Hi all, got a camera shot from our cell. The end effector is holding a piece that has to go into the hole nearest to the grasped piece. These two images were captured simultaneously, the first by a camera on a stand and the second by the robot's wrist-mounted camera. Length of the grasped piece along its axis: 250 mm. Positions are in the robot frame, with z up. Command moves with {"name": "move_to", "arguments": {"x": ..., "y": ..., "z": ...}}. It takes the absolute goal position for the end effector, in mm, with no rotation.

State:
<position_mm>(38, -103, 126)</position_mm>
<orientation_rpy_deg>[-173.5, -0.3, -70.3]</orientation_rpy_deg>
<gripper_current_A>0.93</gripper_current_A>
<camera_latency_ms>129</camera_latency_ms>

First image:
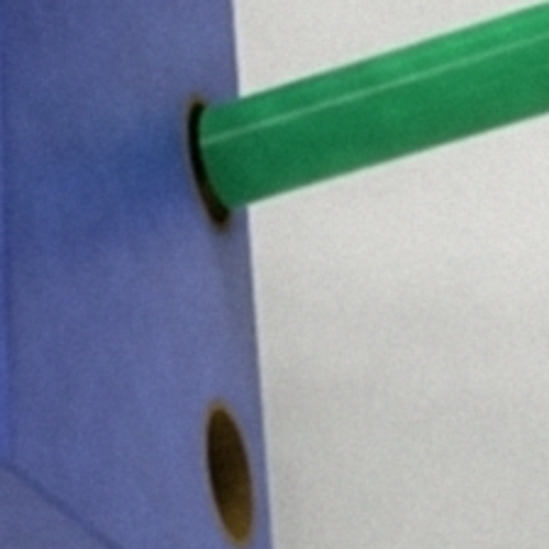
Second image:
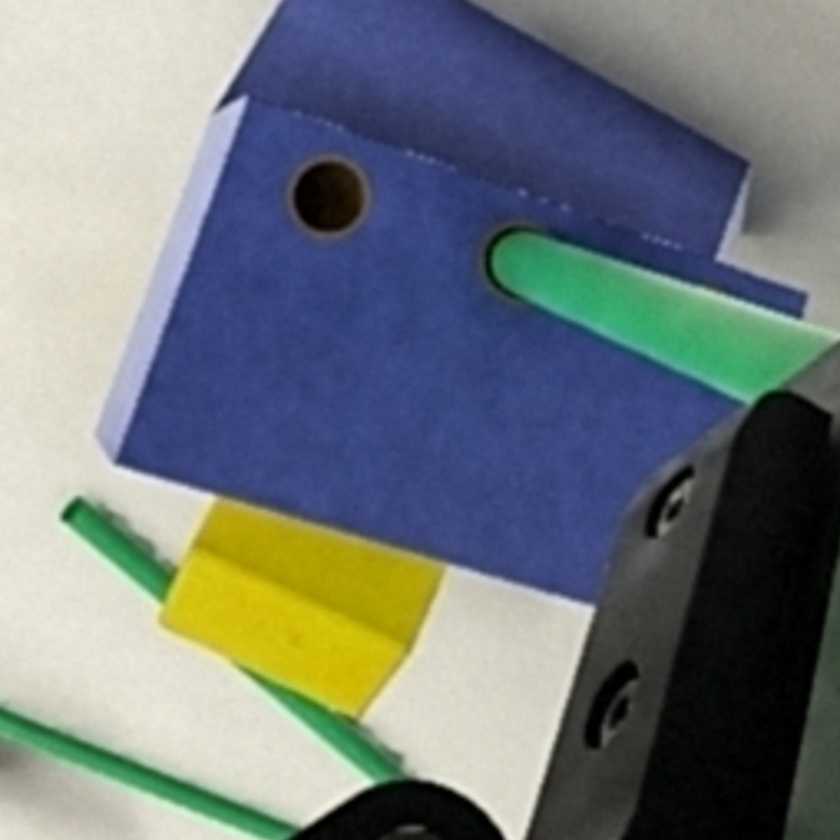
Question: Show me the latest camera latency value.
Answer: 129 ms
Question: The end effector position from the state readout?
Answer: (38, -103, 126)
